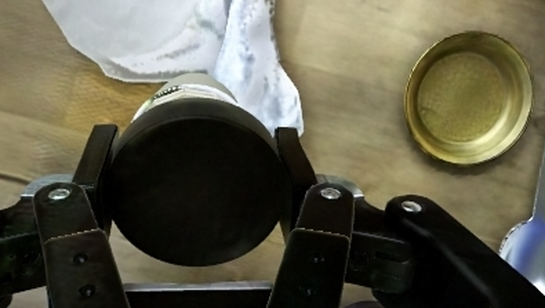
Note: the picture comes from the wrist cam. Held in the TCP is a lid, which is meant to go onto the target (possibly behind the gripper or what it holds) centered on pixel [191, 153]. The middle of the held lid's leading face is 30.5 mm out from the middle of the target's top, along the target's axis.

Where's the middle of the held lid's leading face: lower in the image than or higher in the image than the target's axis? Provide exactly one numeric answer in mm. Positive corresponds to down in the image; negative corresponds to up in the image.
0.3

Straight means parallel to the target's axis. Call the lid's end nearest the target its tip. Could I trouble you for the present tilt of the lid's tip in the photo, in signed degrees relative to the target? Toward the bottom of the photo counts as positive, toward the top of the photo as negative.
-17.4°

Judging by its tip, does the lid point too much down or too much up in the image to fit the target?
up

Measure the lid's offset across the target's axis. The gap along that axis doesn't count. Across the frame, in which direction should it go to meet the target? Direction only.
left

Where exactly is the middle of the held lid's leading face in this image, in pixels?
(197, 173)

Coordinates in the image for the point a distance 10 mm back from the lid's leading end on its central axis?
(197, 191)

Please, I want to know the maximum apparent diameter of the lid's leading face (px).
170 px

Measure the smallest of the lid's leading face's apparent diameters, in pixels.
144 px

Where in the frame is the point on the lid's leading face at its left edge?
(111, 175)

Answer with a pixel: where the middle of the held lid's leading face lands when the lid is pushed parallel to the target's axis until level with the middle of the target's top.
(197, 154)

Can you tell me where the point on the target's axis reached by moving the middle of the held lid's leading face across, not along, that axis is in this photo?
(190, 172)

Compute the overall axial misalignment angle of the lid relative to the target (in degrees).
17.4°
